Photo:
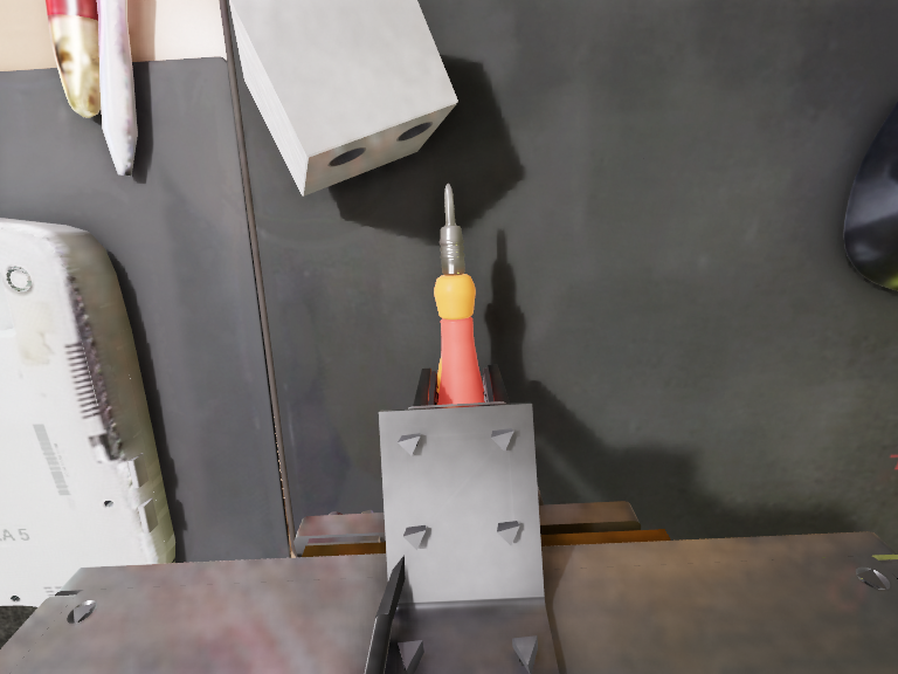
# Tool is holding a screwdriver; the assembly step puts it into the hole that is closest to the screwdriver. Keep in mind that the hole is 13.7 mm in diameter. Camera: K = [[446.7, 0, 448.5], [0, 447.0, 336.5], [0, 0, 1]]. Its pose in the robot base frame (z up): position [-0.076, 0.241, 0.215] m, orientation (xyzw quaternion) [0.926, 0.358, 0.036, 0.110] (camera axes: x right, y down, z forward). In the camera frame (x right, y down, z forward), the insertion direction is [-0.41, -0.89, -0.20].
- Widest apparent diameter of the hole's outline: 37 px
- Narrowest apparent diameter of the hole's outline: 9 px
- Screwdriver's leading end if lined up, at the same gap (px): [438, 188]
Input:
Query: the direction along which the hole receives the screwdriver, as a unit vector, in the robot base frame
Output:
[-0.92, 0.40, 0.00]
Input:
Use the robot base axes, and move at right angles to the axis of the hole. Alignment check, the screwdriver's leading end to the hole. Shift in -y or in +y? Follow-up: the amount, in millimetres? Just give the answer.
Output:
-y, 4 mm
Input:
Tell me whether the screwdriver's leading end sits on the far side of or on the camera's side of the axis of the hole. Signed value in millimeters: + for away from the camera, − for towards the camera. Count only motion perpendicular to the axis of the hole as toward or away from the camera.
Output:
0
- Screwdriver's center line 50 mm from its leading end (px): [456, 311]
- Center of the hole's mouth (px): [414, 131]
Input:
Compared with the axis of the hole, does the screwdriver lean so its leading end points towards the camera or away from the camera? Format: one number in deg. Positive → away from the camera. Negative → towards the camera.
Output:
2
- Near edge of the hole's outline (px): [412, 127]
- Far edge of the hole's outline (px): [416, 135]
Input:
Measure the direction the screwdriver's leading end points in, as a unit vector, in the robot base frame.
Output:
[-0.72, 0.70, -0.02]
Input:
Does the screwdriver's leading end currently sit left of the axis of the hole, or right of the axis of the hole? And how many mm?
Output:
Right, 4 mm
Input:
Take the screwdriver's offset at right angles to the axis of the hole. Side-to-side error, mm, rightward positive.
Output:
4 mm
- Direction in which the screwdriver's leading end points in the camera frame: [-0.07, -0.98, -0.21]
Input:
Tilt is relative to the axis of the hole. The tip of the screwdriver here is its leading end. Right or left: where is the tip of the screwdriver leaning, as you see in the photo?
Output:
right
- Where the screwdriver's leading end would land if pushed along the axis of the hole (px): [423, 127]
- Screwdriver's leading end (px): [448, 183]
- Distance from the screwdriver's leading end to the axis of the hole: 4 mm
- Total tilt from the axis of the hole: 20°
